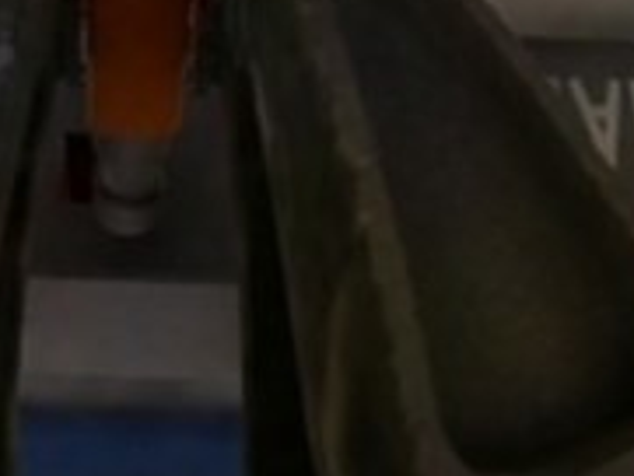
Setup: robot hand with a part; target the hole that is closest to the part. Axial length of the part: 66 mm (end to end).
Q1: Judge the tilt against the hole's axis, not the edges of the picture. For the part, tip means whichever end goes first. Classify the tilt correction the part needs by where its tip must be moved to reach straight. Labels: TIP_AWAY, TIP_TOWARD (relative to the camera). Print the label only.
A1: TIP_AWAY
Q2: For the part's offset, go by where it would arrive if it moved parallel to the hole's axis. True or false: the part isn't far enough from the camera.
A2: True
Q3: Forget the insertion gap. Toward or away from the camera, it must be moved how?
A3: Away from the camera
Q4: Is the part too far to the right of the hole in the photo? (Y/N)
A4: Y
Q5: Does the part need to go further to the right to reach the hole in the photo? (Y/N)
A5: N
